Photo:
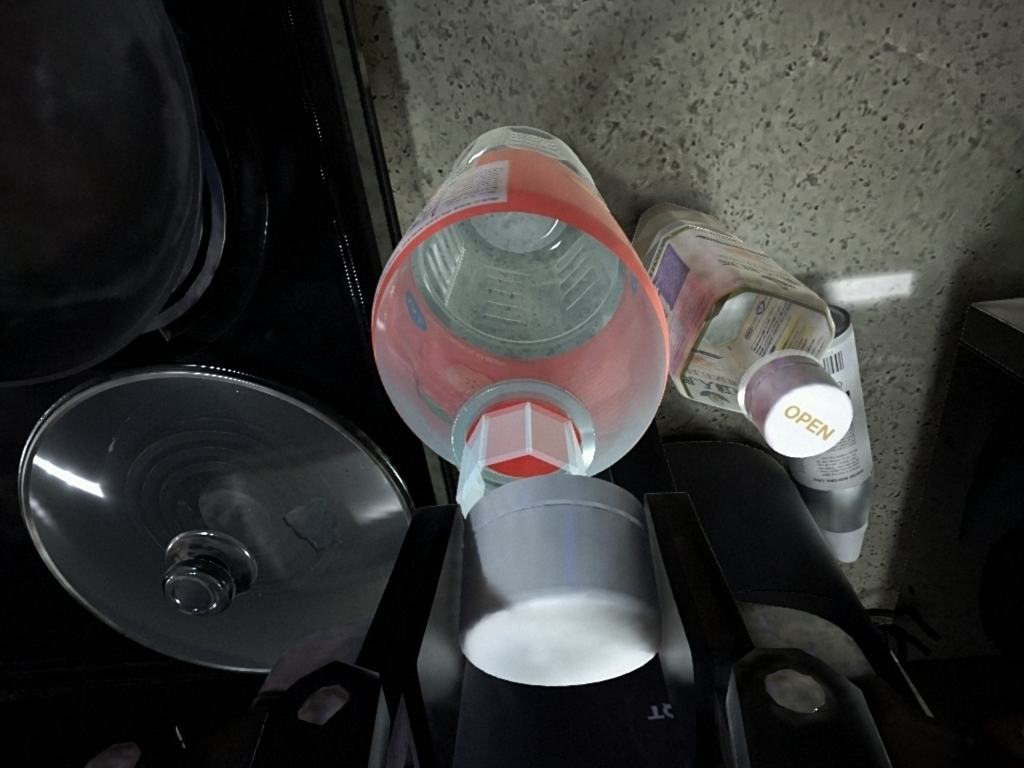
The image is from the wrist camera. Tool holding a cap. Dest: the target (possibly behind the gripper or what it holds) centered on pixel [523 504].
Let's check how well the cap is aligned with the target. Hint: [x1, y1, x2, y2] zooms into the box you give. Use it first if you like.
[370, 380, 740, 750]
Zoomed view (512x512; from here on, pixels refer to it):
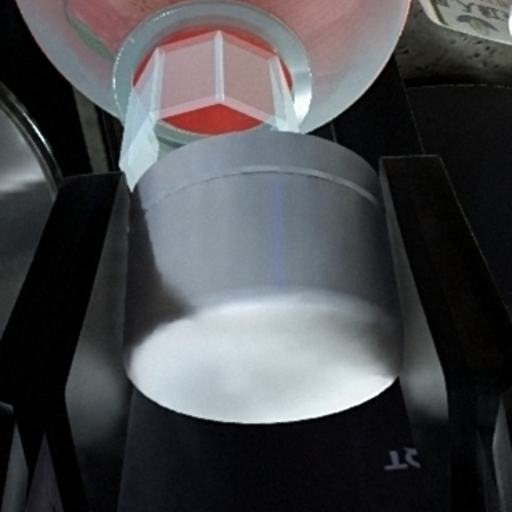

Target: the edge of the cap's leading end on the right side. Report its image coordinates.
[383, 201]

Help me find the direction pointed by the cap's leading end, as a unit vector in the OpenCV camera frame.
[-0.01, -0.68, 0.74]

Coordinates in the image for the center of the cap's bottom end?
[256, 207]

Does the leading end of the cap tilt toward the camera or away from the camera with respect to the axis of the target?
toward

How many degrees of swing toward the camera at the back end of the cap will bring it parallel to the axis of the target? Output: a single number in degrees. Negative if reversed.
15

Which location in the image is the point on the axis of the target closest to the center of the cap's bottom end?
[212, 233]

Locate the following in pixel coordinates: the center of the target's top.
[212, 171]

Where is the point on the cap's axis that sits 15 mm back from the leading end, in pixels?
[265, 323]

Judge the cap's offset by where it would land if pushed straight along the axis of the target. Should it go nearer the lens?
No

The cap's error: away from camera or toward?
Toward the camera.

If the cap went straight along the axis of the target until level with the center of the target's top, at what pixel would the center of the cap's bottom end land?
[251, 146]

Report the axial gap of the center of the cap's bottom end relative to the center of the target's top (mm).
12 mm
